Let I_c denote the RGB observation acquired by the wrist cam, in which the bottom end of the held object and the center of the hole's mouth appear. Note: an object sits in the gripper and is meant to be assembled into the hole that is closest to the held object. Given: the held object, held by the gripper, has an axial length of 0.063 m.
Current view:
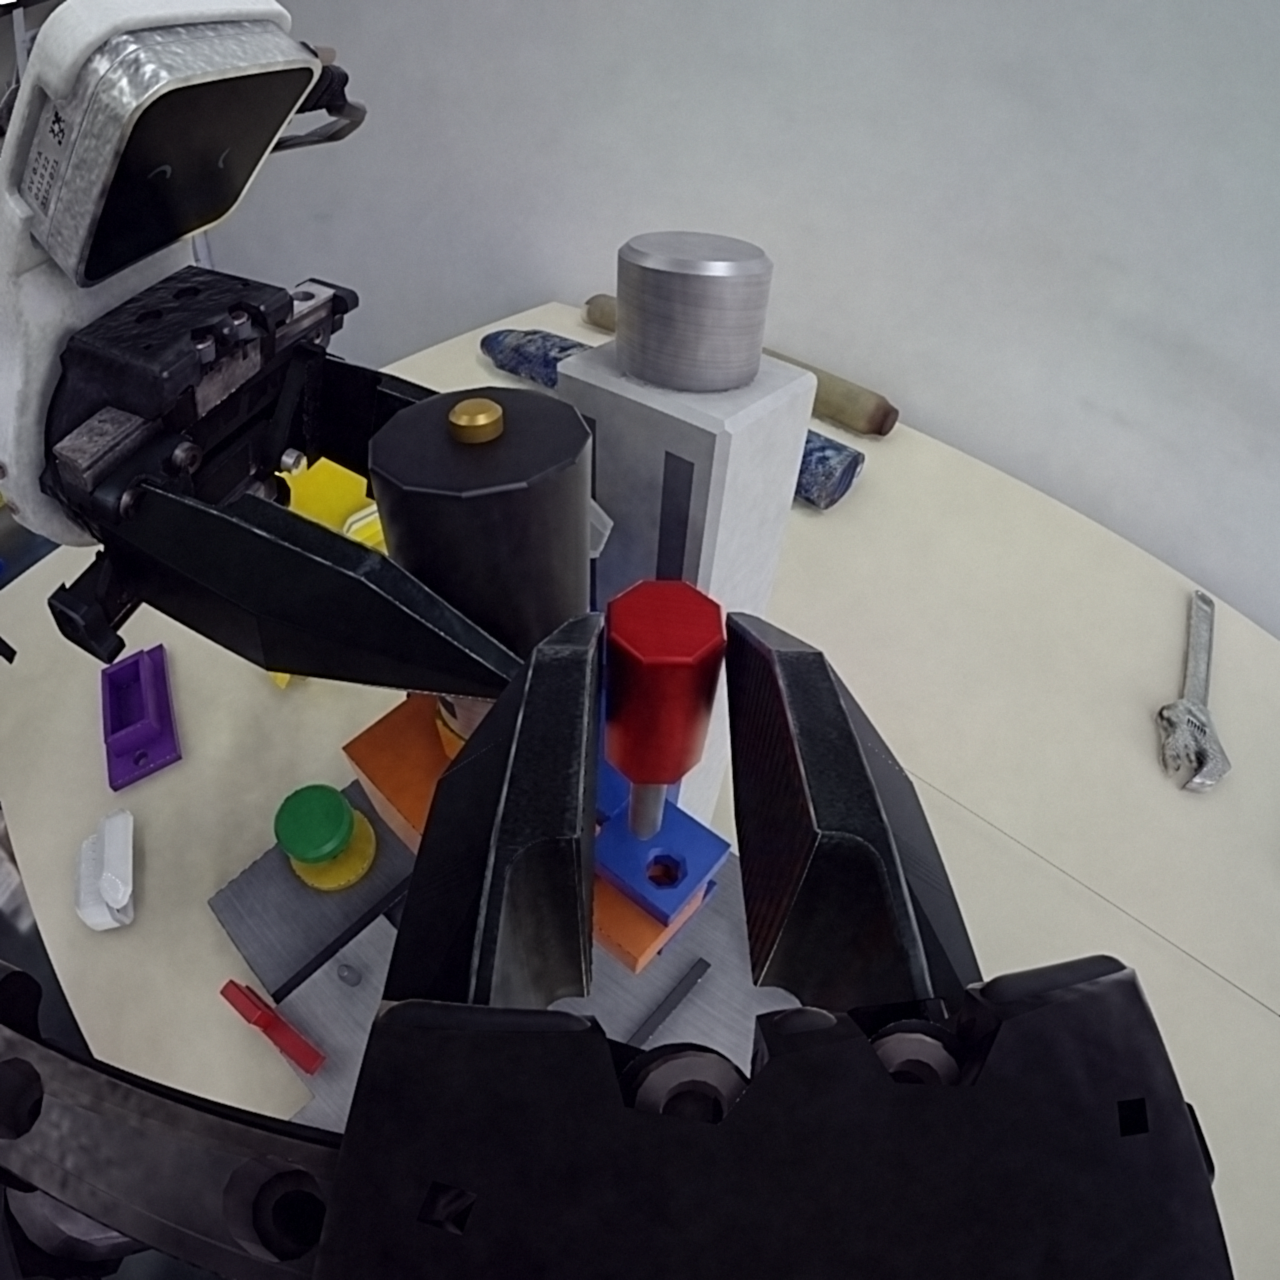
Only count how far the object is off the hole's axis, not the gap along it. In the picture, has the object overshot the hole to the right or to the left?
It has overshot to the left.
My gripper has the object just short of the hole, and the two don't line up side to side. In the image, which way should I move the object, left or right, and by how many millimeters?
Right, 5 mm
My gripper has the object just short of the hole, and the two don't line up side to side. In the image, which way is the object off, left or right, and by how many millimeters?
Left, 5 mm
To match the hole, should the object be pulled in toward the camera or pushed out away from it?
Pulled in
